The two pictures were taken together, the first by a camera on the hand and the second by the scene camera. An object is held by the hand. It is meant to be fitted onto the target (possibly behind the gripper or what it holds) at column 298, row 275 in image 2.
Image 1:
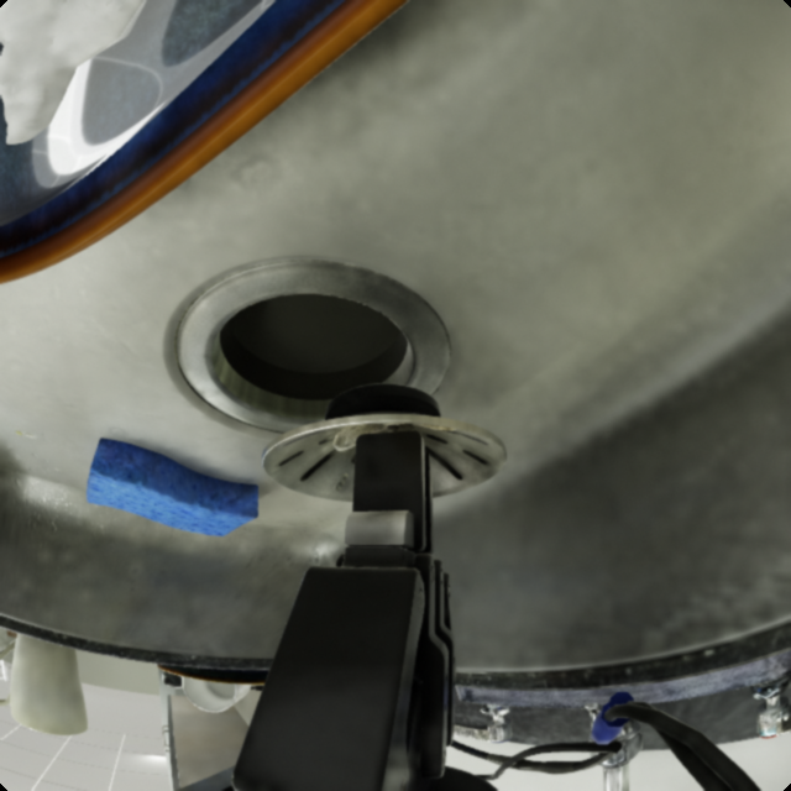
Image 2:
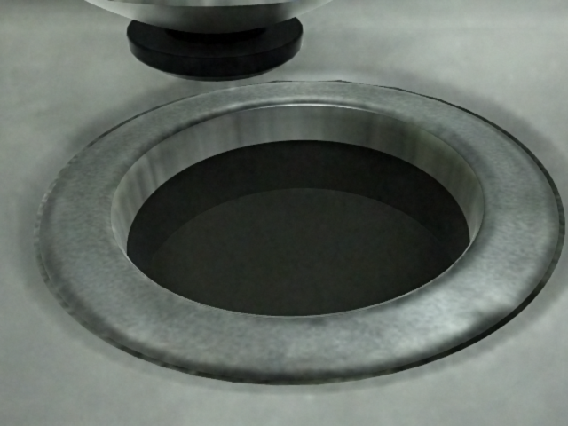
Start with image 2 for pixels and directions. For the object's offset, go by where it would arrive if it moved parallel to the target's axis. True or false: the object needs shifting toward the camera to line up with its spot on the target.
True

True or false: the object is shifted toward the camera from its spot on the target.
False

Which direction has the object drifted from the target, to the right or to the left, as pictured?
It has drifted to the left.

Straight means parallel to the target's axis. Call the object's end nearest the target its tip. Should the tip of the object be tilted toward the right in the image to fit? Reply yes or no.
yes
